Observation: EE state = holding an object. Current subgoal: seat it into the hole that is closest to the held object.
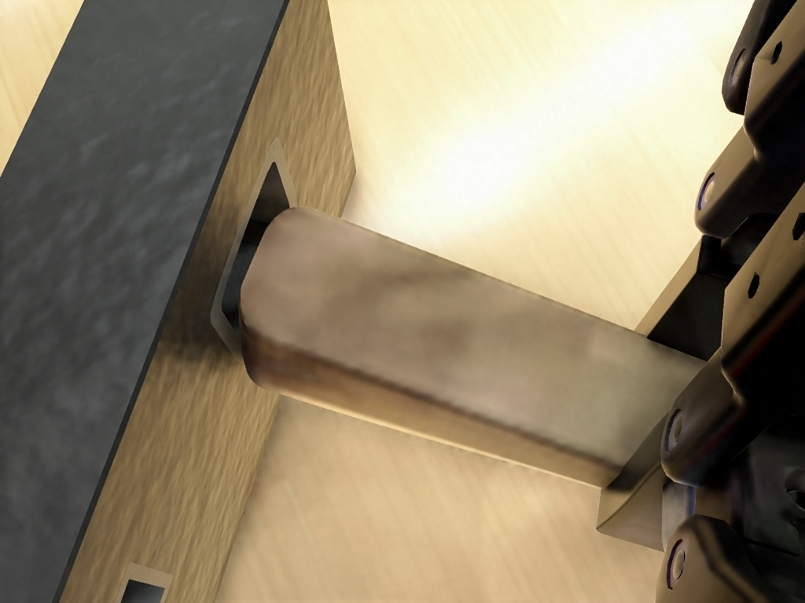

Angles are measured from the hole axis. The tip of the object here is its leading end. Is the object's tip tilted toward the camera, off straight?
Yes.

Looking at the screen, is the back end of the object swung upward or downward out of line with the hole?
downward

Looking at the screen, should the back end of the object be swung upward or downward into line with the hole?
upward

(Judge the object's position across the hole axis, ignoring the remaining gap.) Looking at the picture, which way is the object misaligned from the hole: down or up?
Down

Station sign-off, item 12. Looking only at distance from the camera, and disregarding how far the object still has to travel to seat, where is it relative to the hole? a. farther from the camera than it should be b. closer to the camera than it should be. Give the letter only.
b
